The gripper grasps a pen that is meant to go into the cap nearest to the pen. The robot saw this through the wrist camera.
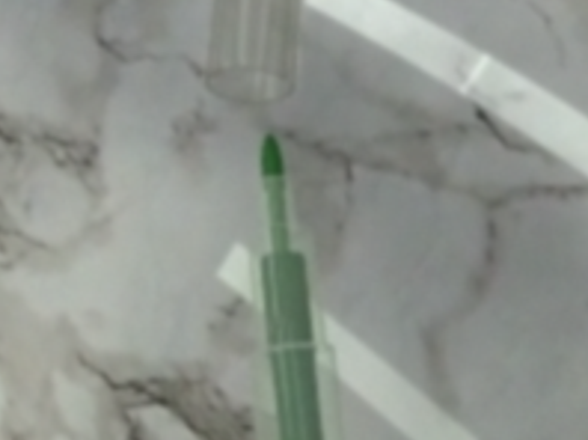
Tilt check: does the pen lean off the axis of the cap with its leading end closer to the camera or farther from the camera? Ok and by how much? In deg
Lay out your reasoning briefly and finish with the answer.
If it were straight, the pen would be seen about 69° from end-on
It's seen about 65° from end-on
Its rear end leans 69 - 65 = 4° closer to the camera, so its leading end points farther from the camera
So: 4 deg farther

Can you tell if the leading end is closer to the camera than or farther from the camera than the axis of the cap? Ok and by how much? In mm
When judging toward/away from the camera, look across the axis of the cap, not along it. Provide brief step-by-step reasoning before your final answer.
Leading end at (269, 133), cap at (249, 86)
Gap along the axis ≈ 2.4 mm
Pushed straight in, it lands at (270, 115)
Its miss has a component of 28.0 px farther from the camera
Scale that way ≈ 3.27 px/mm
Offset = 28.0 / 3.27 = 8.6 mm
So: 8.6 mm farther

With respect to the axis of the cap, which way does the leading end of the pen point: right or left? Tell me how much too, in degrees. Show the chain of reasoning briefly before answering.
Leading end at (269, 133)
30 mm back along its center line: (294, 377)
If it were straight, that would be at (254, 380)
The difference has a component of 39.5 px right
At about 8.8 px/mm, that's 39.5 / 8.8 = 4.5 mm
Its rear end leans asin(4.5 / 30) = 9° that way, so its leading end points left
So: 9 deg left
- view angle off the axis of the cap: 66 deg
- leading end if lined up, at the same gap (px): (248, 105)
